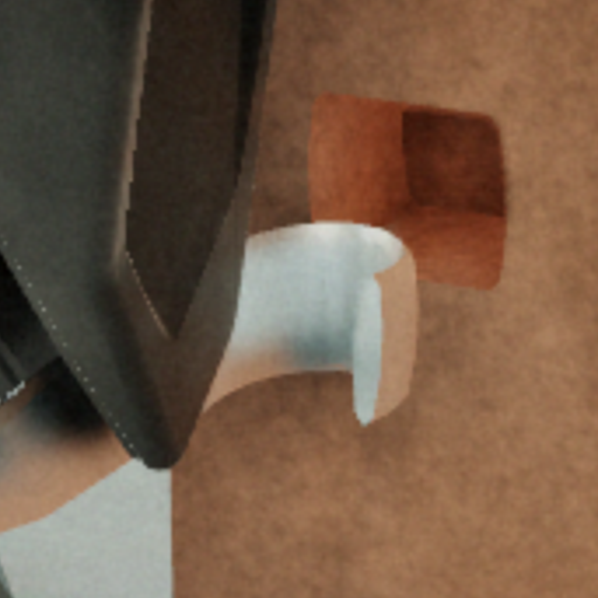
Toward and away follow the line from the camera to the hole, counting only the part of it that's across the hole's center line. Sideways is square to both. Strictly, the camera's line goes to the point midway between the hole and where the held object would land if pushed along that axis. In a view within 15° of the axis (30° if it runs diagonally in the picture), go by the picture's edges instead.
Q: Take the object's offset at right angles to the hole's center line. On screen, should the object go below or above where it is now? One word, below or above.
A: above
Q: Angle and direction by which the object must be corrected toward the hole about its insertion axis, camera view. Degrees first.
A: 3° counterclockwise
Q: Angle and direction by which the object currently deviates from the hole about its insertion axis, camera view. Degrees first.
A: 3° clockwise
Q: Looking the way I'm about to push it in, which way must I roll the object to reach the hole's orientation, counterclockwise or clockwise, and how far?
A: Counterclockwise, 3°.
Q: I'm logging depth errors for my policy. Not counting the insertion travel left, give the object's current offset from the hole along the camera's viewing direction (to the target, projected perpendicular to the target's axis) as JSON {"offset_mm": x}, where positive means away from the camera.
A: {"offset_mm": 5.8}
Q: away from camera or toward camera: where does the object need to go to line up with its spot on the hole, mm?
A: toward camera, 5.8 mm
